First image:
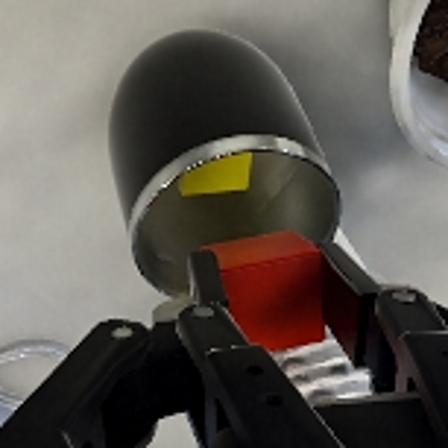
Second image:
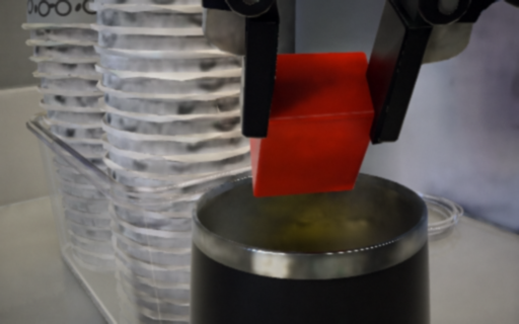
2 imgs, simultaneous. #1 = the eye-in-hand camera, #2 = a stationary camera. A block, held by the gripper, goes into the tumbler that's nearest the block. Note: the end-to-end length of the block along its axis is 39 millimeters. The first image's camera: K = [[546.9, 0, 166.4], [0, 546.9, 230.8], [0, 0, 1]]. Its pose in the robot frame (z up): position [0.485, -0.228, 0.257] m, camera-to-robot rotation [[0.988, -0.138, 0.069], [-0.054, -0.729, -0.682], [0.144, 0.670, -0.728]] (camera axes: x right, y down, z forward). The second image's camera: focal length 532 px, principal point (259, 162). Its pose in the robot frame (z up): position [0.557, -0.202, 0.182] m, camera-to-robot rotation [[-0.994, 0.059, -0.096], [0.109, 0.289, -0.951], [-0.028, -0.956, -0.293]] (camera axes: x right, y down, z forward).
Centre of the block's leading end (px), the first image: (247, 274)
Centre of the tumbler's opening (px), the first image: (237, 236)
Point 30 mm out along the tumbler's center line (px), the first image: (259, 297)
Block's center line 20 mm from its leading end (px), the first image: (258, 294)
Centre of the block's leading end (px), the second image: (299, 164)
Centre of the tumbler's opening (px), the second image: (307, 204)
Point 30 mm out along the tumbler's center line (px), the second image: (307, 118)
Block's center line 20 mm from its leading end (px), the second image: (307, 121)
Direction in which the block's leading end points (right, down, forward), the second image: [-0.09, 0.71, 0.70]
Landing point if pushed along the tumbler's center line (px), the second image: (299, 195)
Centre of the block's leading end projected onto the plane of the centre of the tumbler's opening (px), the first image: (239, 252)
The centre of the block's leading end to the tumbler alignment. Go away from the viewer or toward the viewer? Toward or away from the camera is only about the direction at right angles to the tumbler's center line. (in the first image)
Toward
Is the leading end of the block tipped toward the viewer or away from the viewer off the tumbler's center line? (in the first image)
Away
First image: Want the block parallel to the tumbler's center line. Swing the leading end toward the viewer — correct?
Yes
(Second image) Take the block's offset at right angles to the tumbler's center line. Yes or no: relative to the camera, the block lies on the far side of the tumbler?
Yes
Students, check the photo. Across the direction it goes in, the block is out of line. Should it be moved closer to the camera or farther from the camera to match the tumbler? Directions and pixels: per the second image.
Closer
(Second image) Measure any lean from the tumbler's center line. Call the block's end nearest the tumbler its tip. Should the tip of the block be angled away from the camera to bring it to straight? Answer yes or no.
no
